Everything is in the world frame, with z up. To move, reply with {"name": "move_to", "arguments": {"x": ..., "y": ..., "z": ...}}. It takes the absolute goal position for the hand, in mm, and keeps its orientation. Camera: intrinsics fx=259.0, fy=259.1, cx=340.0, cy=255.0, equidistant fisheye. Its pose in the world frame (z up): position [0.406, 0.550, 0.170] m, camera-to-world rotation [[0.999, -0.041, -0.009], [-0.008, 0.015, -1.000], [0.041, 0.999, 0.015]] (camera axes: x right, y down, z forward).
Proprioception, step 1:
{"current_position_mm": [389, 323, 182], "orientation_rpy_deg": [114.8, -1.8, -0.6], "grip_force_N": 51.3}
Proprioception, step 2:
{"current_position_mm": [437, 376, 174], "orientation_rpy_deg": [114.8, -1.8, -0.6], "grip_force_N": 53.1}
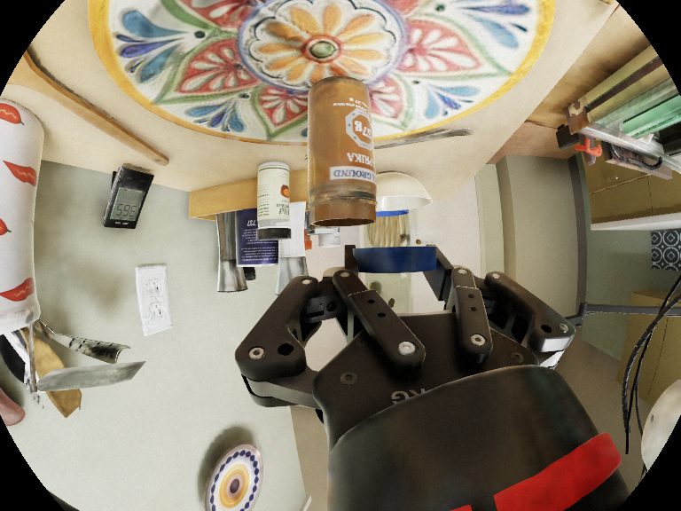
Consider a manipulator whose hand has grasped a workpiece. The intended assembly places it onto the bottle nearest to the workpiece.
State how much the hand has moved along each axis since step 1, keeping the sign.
[48, 53, -8]
